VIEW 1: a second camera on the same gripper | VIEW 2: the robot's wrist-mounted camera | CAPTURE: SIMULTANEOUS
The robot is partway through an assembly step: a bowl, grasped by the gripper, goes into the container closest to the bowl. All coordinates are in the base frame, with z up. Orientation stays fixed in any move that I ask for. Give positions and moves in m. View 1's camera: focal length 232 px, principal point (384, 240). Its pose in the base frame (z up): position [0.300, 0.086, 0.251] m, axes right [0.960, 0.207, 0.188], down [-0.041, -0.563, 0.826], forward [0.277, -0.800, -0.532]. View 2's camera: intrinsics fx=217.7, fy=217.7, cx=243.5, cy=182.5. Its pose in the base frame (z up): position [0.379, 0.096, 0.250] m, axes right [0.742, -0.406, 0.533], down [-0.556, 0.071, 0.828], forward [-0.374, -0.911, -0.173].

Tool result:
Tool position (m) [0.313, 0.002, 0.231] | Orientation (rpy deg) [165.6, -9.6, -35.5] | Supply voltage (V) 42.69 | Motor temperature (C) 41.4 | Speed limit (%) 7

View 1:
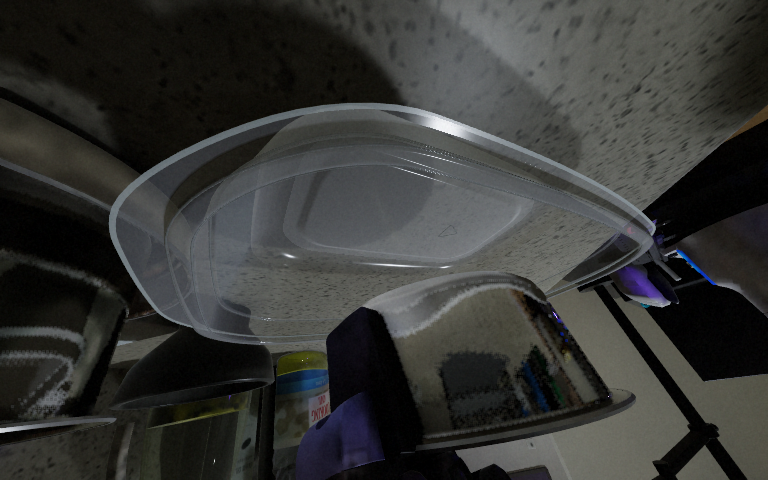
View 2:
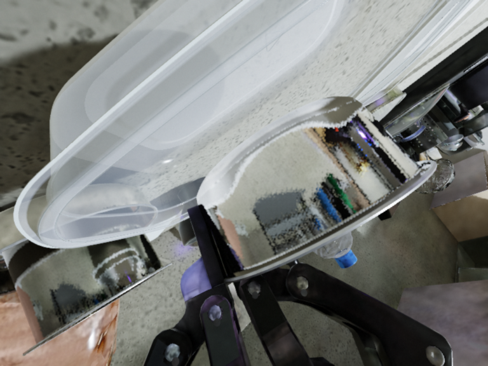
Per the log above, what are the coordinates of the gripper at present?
[0.313, 0.002, 0.231]
